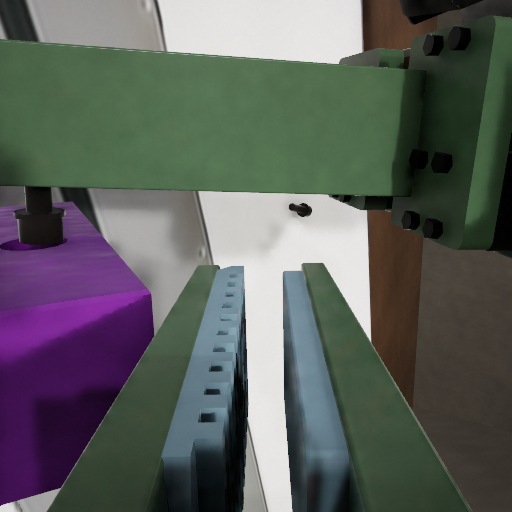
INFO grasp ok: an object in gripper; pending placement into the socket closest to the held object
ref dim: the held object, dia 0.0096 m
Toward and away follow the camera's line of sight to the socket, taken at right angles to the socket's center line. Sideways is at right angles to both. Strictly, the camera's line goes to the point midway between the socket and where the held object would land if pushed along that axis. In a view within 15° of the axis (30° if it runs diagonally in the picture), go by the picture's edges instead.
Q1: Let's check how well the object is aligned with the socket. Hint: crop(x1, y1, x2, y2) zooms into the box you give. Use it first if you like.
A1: crop(0, 160, 130, 290)
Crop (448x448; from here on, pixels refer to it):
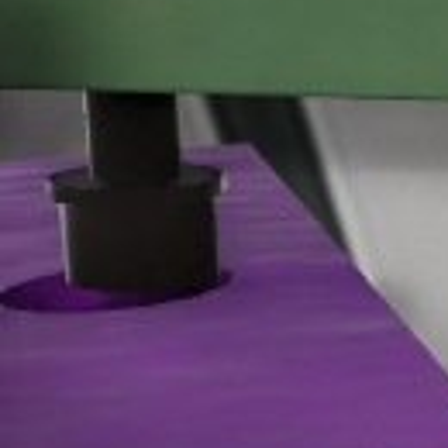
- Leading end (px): (144, 276)
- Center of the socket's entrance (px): (117, 286)
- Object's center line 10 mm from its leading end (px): (131, 106)
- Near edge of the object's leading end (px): (147, 292)
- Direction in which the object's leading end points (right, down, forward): [-0.03, 0.97, 0.25]
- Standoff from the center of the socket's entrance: 0.5 mm
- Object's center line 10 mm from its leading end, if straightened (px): (123, 106)
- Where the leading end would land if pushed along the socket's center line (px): (145, 284)
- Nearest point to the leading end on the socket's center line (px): (116, 277)
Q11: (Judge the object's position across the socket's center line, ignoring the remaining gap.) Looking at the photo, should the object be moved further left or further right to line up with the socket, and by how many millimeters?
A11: Further left, 1.5 mm
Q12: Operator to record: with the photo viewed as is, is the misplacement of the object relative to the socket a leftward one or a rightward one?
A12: Rightward
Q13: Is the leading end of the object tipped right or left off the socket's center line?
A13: Left
